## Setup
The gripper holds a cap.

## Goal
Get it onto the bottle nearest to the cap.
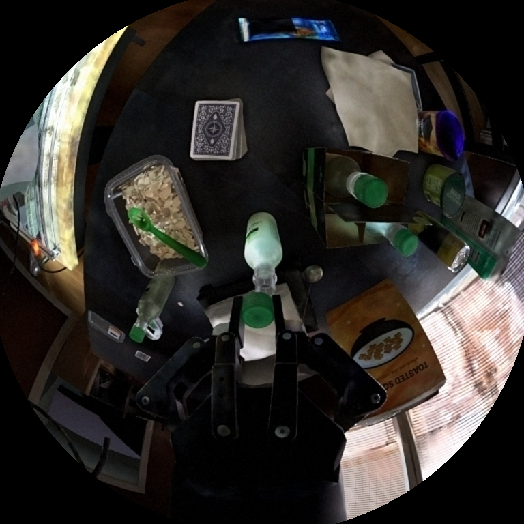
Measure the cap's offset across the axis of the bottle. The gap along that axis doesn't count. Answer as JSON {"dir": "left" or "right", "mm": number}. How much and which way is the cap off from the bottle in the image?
{"dir": "left", "mm": 6.9}
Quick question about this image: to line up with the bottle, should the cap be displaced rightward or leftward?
It should be displaced rightward.
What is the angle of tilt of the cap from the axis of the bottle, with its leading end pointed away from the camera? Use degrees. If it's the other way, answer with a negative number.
+9
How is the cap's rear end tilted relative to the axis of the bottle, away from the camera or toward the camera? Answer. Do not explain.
toward
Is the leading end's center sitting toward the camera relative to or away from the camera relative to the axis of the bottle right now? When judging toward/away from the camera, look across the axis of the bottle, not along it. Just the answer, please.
toward
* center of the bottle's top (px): (265, 290)
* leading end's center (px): (258, 303)
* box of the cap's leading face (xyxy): [242, 290, 273, 314]
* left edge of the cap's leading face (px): (242, 303)
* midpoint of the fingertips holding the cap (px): (257, 303)
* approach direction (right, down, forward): [-0.02, -0.57, 0.82]
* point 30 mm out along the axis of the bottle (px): (266, 314)
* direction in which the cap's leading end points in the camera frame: [-0.01, -0.43, 0.90]
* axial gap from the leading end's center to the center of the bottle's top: 27.7 mm
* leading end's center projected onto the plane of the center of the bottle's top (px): (257, 281)
